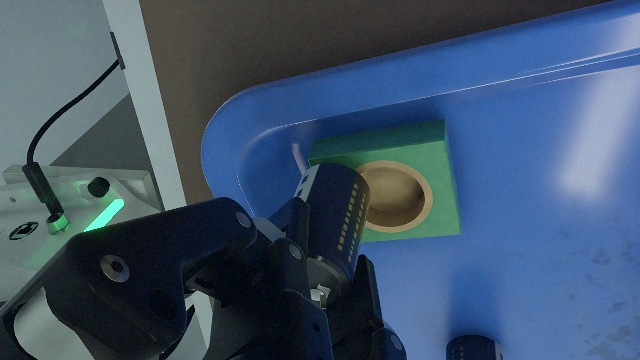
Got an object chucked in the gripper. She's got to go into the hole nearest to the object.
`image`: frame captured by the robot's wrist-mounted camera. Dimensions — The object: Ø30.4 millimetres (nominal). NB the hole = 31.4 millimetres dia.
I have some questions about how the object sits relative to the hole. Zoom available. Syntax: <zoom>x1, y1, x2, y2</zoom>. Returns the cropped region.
<zoom>210, 50, 500, 340</zoom>
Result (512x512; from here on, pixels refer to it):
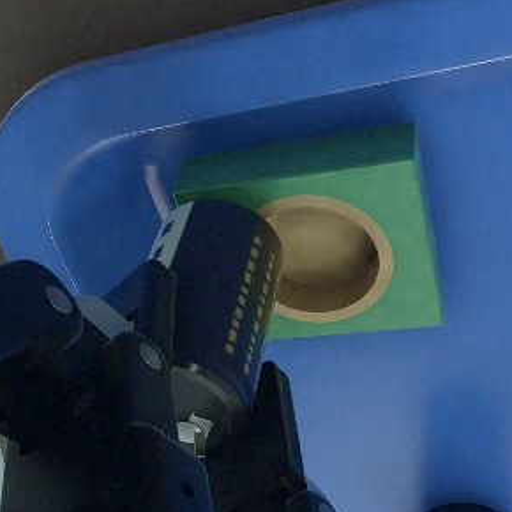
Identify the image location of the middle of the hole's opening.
x=311, y=261
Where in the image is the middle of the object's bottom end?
x=220, y=249
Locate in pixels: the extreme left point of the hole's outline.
x=246, y=247
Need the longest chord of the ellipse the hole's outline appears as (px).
134
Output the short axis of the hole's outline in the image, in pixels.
105
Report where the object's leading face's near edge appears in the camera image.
x=229, y=198
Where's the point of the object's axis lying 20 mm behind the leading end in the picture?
x=203, y=305
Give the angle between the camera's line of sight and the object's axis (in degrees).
39.9
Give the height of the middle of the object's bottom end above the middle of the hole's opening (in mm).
3.1
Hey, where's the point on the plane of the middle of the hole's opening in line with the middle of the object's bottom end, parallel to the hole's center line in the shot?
x=222, y=242
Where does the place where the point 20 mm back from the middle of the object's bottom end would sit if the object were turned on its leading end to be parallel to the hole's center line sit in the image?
x=204, y=304
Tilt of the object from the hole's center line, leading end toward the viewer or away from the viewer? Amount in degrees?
1.5° toward
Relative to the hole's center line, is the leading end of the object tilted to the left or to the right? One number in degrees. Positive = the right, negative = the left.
0.7
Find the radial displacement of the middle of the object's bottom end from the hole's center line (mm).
21.6
